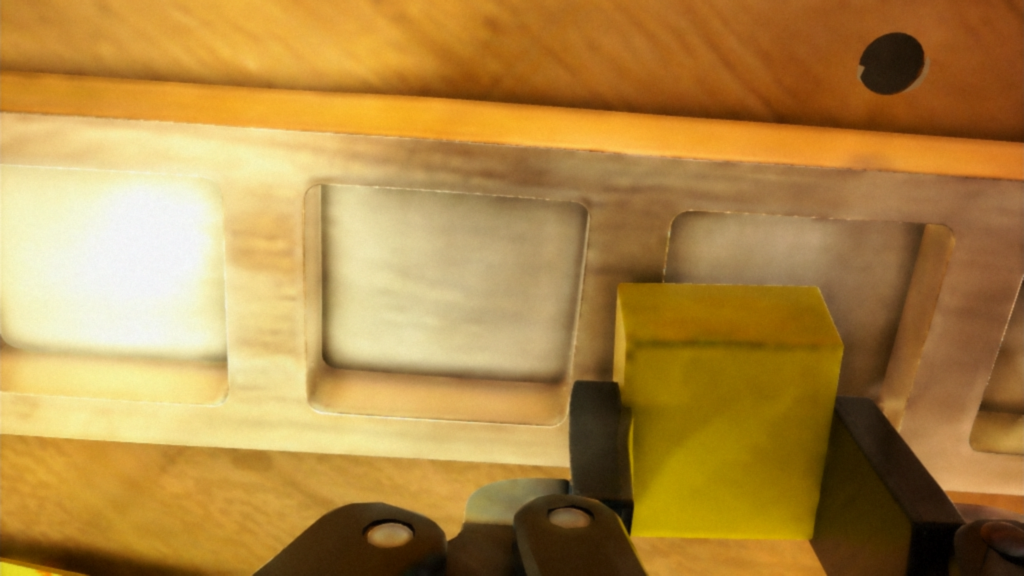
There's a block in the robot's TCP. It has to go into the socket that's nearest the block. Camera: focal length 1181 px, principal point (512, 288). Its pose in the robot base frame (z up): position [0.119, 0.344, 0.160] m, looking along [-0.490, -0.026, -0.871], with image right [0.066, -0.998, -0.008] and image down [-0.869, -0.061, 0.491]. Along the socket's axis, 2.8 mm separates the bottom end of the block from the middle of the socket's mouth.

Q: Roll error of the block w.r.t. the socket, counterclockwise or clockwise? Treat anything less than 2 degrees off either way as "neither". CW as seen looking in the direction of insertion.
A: counterclockwise

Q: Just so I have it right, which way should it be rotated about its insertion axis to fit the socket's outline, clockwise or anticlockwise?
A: Clockwise

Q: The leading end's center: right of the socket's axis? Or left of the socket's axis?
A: left

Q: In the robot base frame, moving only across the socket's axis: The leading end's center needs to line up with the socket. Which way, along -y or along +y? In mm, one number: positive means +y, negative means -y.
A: -11.3

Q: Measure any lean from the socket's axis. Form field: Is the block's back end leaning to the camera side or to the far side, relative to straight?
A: The back end leans 2° to the camera side.

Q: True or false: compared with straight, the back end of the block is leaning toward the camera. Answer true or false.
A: true

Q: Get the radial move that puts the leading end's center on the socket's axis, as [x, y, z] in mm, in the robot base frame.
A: [7.0, -11.3, 0.0]

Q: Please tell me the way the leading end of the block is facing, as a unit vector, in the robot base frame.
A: [-0.03, -0.01, -1.00]

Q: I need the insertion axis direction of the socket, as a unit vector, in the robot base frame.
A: [0.00, 0.00, -1.00]

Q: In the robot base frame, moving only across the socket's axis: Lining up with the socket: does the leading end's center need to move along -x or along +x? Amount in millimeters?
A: +x, 7.0 mm

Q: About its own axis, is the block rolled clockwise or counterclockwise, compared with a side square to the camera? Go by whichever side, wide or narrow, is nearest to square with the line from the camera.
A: clockwise

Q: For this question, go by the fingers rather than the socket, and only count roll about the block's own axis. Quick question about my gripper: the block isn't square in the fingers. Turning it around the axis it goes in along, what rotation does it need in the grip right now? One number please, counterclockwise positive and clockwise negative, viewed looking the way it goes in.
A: -3°

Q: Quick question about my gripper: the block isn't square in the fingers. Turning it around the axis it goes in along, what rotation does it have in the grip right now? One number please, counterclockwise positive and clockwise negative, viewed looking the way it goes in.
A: 3°

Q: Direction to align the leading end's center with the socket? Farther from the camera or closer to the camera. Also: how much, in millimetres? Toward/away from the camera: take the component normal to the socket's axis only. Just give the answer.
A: closer, 1.9 mm
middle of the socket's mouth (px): (790, 334)
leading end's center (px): (708, 380)
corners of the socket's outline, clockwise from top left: (673, 206), (957, 224), (894, 448), (639, 433)
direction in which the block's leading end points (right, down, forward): [0.01, -0.47, 0.88]
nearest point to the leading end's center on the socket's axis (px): (794, 344)
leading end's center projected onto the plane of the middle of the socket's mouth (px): (705, 369)
